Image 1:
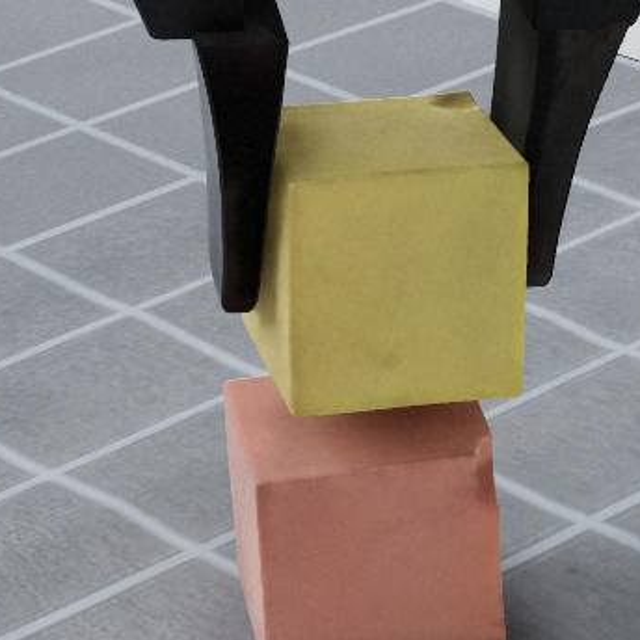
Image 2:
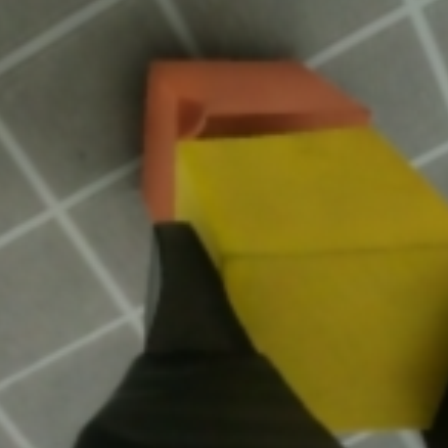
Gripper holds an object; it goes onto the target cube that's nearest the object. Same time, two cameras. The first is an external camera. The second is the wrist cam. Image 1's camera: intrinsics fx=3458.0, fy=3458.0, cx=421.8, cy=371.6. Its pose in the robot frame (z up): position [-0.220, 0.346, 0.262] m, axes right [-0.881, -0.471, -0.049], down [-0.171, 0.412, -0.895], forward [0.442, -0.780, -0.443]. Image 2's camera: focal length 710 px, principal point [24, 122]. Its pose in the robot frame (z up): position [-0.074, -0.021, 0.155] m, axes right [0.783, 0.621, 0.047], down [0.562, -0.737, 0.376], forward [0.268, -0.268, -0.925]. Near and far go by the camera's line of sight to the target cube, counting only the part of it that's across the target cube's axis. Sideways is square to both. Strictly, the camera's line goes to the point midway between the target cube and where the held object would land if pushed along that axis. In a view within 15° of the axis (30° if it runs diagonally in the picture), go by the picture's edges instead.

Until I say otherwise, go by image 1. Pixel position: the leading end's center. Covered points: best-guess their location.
[380, 360]
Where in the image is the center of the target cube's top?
[358, 412]
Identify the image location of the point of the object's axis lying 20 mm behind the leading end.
[384, 231]
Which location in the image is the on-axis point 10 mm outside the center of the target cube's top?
[354, 350]
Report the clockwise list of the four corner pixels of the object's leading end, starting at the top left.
[240, 321], [462, 305], [527, 400], [291, 419]
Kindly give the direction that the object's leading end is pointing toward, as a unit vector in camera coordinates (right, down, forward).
[-0.03, 0.91, 0.40]
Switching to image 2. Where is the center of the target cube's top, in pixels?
[270, 196]
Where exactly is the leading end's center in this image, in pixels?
[266, 217]
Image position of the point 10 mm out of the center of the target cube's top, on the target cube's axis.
[290, 222]
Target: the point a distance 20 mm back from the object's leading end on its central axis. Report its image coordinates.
[301, 284]
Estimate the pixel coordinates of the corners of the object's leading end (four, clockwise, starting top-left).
[174, 135], [373, 125], [350, 292], [172, 298]
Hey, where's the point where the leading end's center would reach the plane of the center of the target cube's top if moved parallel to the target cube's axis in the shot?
[251, 196]
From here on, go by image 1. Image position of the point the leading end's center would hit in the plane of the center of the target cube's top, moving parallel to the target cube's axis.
[383, 409]
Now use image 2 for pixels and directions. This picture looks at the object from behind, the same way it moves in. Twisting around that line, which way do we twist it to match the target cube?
Clockwise.
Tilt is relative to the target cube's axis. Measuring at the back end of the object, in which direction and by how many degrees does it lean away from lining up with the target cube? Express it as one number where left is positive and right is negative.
+5°
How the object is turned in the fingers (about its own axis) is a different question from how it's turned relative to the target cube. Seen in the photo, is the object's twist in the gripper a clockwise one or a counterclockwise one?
It's a counterclockwise twist.
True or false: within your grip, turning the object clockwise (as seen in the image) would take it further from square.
False
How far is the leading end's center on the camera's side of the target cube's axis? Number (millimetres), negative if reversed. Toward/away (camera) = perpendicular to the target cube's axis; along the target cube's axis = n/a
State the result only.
+2
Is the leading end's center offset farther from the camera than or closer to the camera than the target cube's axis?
closer
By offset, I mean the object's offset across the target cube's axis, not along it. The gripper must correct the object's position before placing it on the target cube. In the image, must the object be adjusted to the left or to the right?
To the right
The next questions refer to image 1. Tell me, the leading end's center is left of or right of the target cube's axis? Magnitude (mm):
4 mm right
